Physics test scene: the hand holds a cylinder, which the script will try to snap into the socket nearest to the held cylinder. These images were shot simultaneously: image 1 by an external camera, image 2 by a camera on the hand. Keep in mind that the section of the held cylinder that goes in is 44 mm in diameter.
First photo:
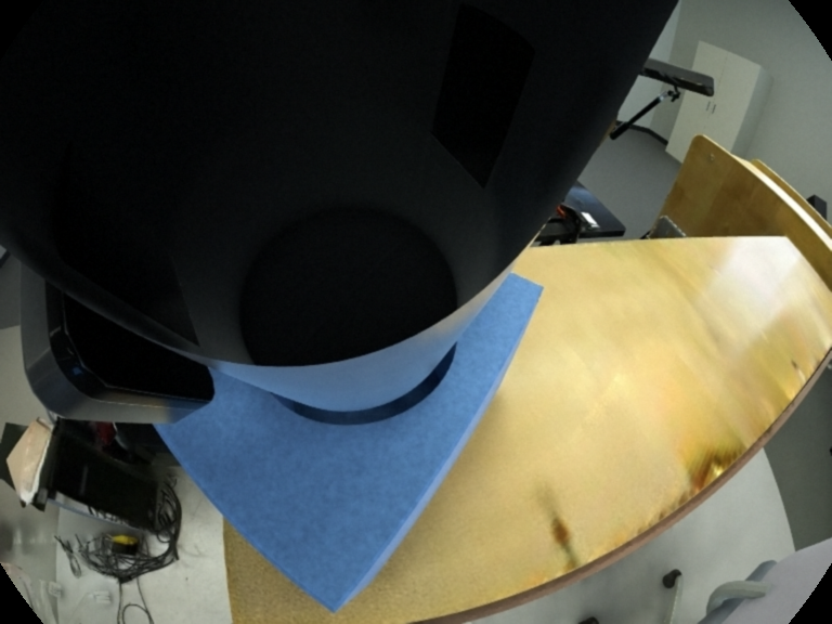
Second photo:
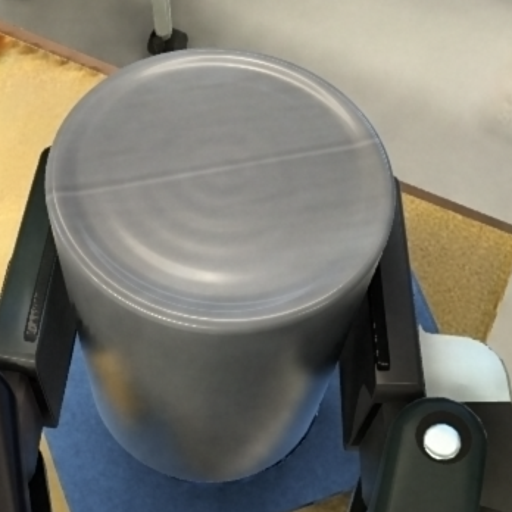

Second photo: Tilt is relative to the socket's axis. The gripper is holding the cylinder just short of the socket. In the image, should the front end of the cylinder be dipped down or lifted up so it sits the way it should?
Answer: up
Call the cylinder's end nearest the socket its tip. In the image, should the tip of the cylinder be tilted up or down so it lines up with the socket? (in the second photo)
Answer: up
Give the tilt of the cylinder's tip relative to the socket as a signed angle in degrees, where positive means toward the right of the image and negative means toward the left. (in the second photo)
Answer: -9°
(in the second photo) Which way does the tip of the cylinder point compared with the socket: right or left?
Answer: Left
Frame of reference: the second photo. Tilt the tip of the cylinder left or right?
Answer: Right
